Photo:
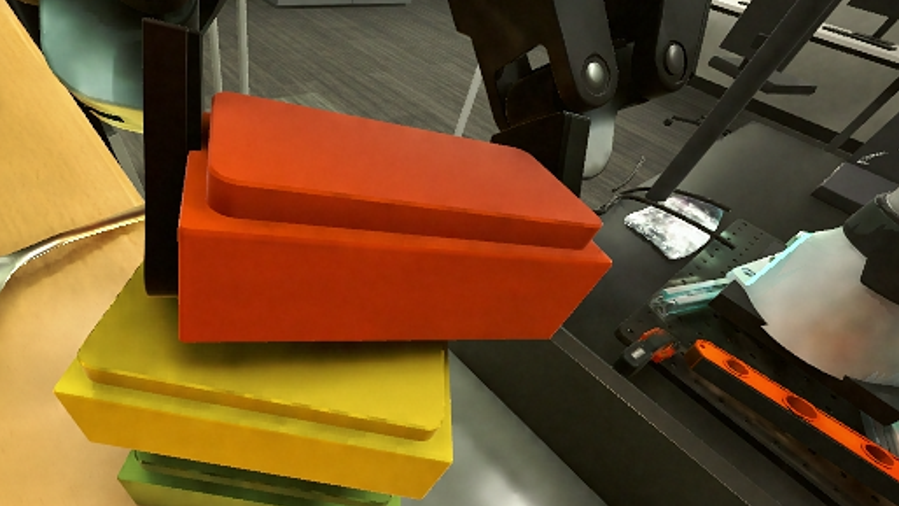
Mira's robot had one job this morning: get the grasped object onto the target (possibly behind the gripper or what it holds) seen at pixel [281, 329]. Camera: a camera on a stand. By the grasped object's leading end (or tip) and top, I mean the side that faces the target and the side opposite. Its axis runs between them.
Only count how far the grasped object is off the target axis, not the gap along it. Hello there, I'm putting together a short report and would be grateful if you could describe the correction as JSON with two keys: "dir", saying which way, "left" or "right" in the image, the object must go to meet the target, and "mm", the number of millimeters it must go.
{"dir": "left", "mm": 14.5}
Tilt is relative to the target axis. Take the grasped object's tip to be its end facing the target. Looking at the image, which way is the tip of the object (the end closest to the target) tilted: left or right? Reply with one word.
left
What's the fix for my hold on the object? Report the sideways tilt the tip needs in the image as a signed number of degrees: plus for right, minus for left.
6°
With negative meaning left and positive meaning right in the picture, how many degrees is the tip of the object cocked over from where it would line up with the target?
-6°
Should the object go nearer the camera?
Yes
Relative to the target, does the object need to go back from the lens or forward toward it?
Forward toward the lens, 11.0 mm.
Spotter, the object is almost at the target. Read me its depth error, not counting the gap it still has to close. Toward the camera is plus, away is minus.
-11.0 mm
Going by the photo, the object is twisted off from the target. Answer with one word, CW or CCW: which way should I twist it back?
CW
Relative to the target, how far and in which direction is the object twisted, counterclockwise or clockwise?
It's twisted 19° counterclockwise.
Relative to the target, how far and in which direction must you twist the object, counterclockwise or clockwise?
Twist it 19° clockwise.
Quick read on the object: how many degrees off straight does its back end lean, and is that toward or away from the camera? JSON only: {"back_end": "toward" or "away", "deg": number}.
{"back_end": "away", "deg": 6}
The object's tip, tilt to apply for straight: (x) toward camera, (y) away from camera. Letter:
y
